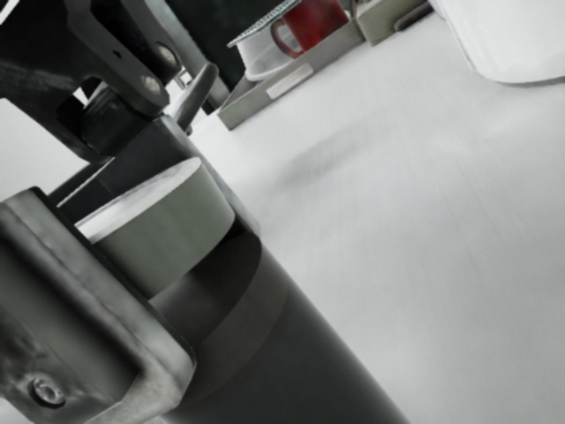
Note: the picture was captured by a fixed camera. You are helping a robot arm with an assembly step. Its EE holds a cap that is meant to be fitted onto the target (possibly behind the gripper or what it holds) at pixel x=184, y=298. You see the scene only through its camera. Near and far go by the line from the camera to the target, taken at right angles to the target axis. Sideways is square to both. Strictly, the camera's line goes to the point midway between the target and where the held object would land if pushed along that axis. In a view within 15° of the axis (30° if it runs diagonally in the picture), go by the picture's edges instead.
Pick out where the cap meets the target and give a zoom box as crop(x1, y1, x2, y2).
crop(40, 114, 350, 424)
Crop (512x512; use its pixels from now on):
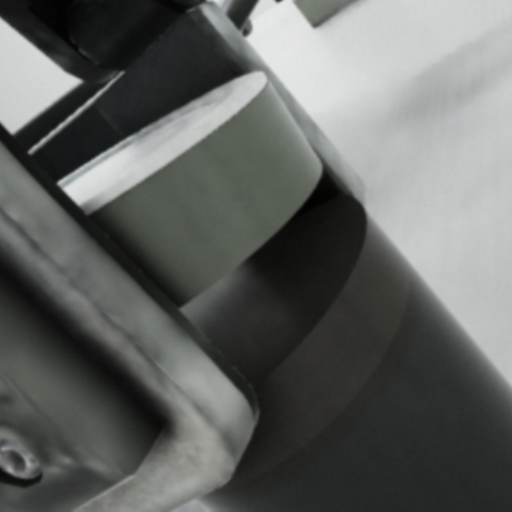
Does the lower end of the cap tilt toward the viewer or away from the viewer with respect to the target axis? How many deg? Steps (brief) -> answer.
If it were straight, the cap would be seen about 74° from end-on
It's seen about 77° from end-on
Its top leans 77 - 74 = 3° away from the viewer, so its lower end points toward the viewer
Answer: toward, 3 degrees
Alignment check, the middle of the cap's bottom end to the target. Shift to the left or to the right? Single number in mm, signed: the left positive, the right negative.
-0.8
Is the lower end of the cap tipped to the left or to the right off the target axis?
left
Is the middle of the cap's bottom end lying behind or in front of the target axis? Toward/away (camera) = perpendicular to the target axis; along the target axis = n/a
in front
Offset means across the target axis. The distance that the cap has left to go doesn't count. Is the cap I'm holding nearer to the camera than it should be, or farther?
It's nearer than it should be.
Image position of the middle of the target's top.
(238, 304)
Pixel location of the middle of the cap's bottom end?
(177, 252)
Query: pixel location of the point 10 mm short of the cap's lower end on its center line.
(127, 183)
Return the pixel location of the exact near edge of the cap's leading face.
(211, 286)
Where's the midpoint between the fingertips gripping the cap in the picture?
(281, 344)
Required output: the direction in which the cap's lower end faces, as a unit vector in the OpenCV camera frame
[0.49, 0.83, 0.28]
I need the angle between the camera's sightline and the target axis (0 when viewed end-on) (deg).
68 degrees
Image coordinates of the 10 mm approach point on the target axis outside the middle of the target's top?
(184, 249)
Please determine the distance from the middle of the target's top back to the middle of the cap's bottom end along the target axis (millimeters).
10.9 mm
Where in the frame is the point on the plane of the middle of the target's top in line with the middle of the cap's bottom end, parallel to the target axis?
(236, 312)
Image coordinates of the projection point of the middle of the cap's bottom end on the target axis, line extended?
(180, 244)
